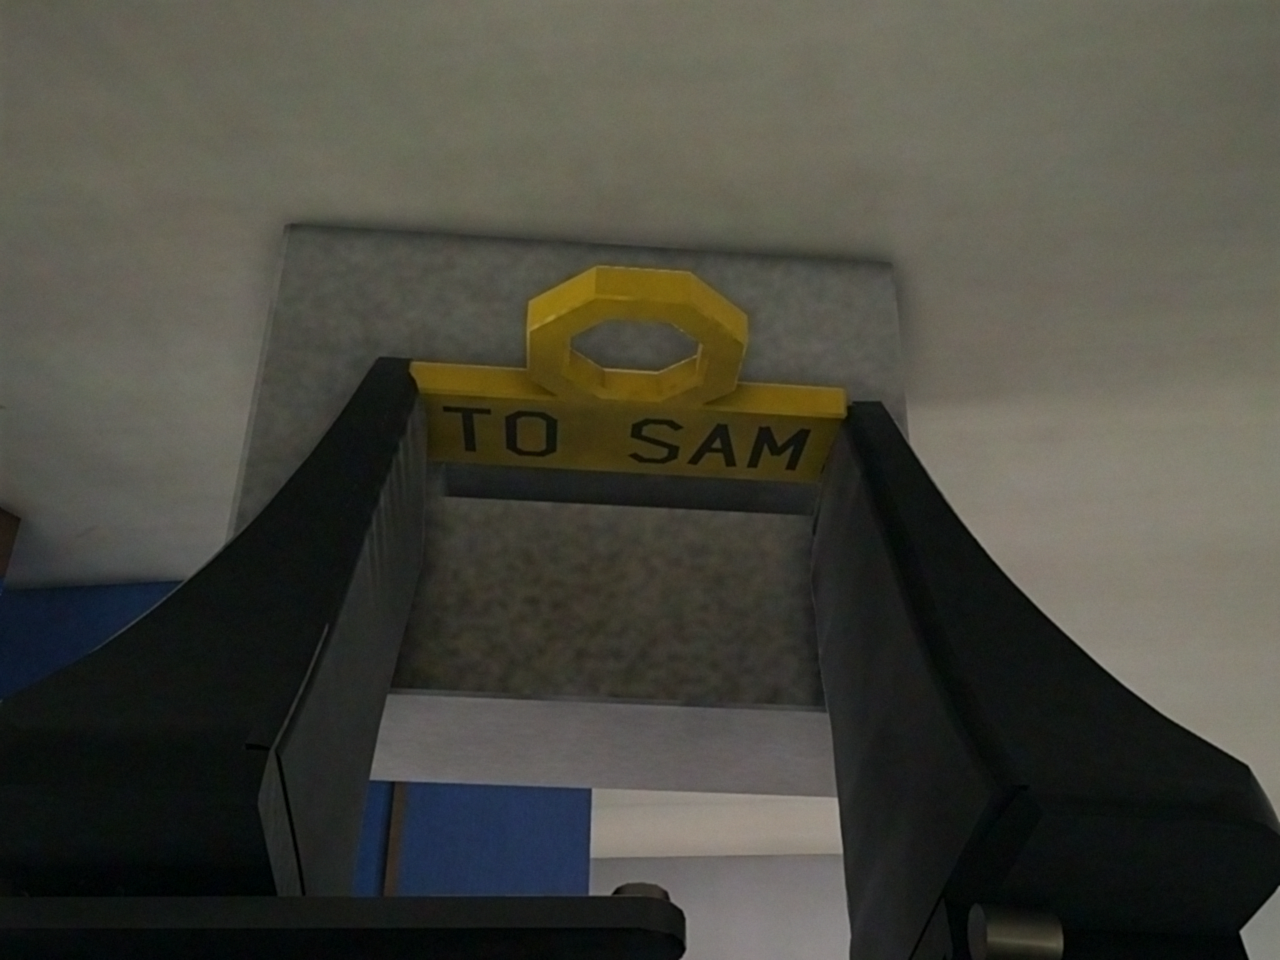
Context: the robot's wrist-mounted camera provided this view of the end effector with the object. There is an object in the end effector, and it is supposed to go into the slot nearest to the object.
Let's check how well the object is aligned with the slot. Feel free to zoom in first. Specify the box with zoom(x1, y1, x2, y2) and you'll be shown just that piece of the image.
zoom(270, 30, 960, 720)
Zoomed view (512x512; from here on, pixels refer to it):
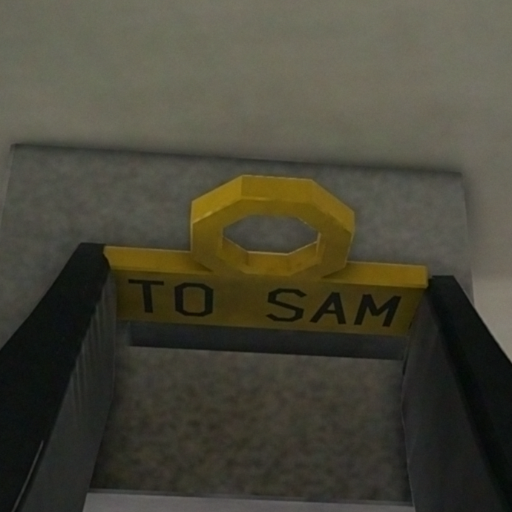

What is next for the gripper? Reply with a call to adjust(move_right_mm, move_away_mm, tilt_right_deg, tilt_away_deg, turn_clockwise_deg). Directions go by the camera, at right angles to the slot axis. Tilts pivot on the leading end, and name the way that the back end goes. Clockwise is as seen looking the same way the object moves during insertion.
adjust(2.6, 0.0, 0, 0, 0)

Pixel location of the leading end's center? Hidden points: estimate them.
[260, 318]

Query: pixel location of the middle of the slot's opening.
[271, 341]

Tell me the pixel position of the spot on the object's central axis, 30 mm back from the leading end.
[273, 217]

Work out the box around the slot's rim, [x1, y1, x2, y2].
[124, 320, 415, 361]

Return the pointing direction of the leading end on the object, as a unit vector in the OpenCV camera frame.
[-0.07, 0.46, 0.89]

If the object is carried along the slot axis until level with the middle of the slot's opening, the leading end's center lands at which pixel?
[257, 338]
